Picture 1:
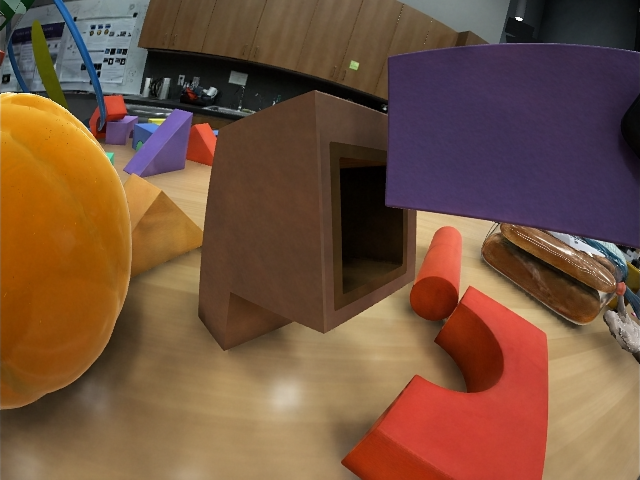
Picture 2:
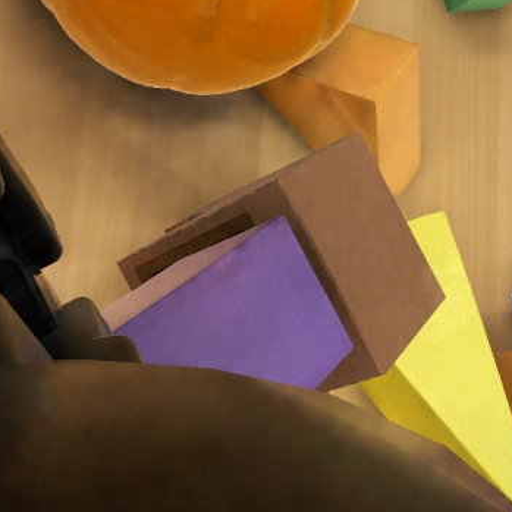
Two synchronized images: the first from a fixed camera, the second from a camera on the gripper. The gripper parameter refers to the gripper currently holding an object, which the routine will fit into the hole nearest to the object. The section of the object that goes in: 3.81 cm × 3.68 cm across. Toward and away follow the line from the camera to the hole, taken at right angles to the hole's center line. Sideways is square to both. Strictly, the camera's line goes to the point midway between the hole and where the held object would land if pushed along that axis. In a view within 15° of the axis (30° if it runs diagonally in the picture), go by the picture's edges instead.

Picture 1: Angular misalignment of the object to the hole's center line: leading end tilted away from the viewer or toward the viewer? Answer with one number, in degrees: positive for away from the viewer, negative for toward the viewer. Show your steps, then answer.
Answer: Leading end at (415, 139)
50 mm back along its center line: (593, 151)
If it were straight, that would be at (593, 136)
The difference has a component of 1.0 px away from the viewer
At about 0.84 px/mm, that's 1.0 / 0.84 = 1.2 mm
Its back end leans asin(1.2 / 50) = 1° that way, so its leading end points toward the viewer
=> -1
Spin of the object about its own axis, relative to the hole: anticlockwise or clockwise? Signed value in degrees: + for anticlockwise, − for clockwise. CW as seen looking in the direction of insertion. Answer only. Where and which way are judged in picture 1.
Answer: -1
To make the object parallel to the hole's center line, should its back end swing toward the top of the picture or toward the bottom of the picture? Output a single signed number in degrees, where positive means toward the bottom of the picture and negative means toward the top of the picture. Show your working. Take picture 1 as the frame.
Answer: Leading end at (415, 139)
50 mm back along its center line: (593, 151)
If it were straight, that would be at (593, 136)
The difference has a component of 14.5 px toward the bottom of the picture
At about 4.14 px/mm, that's 14.5 / 4.14 = 3.5 mm
Its back end leans asin(3.5 / 50) = 4° that way, so its leading end points toward the top of the picture
=> -4
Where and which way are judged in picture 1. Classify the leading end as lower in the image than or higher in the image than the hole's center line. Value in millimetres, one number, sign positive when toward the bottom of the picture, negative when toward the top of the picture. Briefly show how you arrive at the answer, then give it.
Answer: Leading end at (415, 139), hole at (377, 221)
Gap along the axis ≈ 14.8 mm
Pushed straight in, it lands at (373, 143)
Its miss has a component of 78.0 px toward the top of the picture
Scale that way ≈ 3.13 px/mm
Offset = 78.0 / 3.13 = 24.9 mm
=> -24.9
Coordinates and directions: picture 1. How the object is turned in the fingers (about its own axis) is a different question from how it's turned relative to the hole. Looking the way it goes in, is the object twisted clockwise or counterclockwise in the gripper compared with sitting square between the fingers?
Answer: It's twisted counterclockwise in the gripper.
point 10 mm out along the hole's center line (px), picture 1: (405, 223)
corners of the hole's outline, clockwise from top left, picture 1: (338, 157), (402, 164), (402, 265), (342, 294)
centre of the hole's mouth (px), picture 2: (224, 311)
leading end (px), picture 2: (263, 301)
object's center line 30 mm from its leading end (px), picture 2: (195, 357)
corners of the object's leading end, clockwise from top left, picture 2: (179, 259), (284, 212), (356, 347), (244, 378)
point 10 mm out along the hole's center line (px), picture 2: (206, 325)
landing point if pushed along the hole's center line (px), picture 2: (289, 279)
